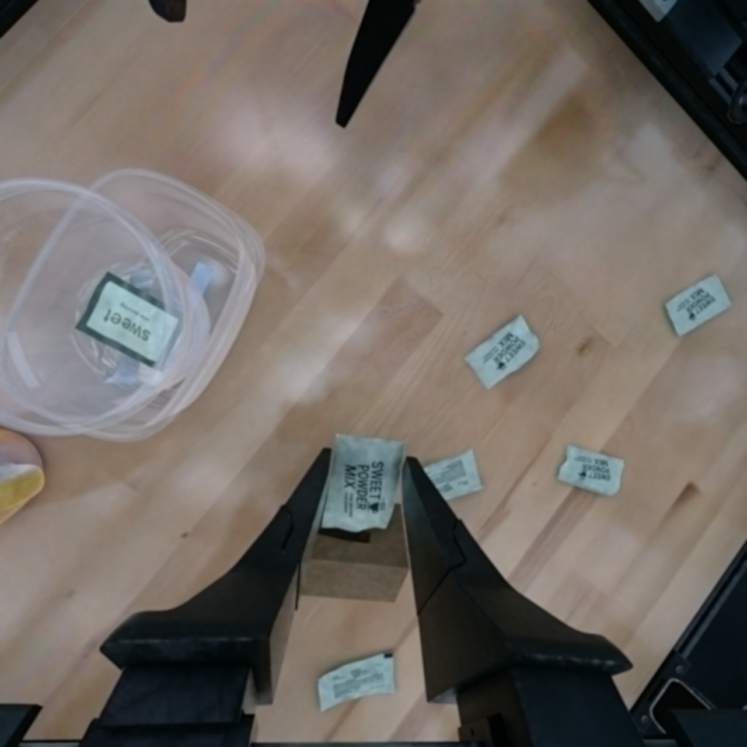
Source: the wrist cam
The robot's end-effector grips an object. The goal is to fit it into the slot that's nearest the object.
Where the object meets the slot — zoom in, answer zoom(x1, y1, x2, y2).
zoom(250, 420, 460, 630)
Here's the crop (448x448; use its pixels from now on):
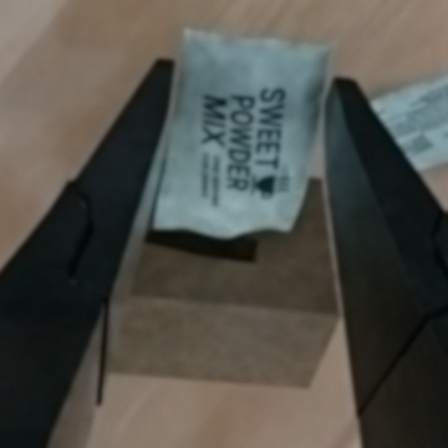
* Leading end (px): (222, 231)
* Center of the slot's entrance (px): (193, 243)
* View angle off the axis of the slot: 33 deg
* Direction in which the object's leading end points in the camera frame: [-0.17, 0.89, 0.41]
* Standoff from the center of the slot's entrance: 10 mm
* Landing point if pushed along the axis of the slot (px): (215, 257)
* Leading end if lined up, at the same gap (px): (199, 217)
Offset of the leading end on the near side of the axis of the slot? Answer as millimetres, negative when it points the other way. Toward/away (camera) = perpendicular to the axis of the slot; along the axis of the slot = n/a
2
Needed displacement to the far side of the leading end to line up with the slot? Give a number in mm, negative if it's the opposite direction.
2
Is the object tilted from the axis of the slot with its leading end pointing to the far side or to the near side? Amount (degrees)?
Near side, 1 deg
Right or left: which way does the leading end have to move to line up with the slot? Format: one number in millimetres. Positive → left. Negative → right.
6
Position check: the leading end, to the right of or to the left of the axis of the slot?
Right
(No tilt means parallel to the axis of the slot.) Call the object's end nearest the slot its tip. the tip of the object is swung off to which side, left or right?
right
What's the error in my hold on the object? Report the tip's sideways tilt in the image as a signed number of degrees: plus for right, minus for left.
2°
